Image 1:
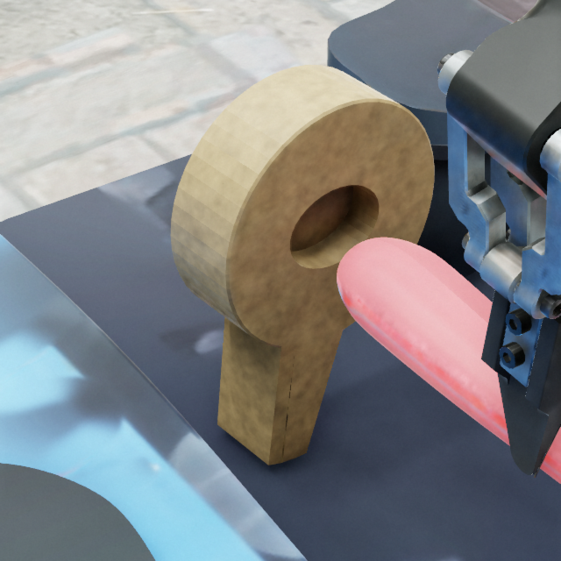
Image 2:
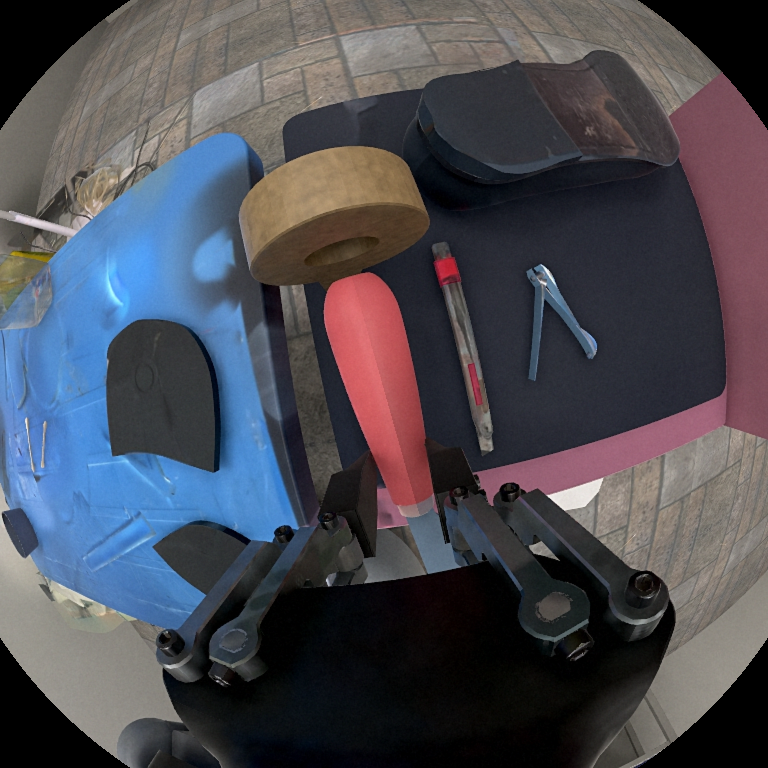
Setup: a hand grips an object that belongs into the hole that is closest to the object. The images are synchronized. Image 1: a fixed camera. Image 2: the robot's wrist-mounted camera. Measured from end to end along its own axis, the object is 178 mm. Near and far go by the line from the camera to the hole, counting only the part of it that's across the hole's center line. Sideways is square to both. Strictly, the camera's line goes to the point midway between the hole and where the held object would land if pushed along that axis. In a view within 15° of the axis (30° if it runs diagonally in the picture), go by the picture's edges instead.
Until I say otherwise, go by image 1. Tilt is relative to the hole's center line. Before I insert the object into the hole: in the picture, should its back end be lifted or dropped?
Lifted
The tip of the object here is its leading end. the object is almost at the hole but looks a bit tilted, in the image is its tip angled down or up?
its tip is angled up.
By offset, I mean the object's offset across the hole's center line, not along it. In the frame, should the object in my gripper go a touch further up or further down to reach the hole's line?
up
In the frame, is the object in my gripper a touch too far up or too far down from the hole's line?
down
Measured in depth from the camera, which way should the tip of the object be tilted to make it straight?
Away from the camera
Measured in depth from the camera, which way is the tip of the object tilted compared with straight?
Toward the camera
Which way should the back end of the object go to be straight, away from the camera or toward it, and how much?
Toward the camera, 3 degrees.
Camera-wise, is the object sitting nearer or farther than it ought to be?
farther
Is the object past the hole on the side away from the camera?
Yes
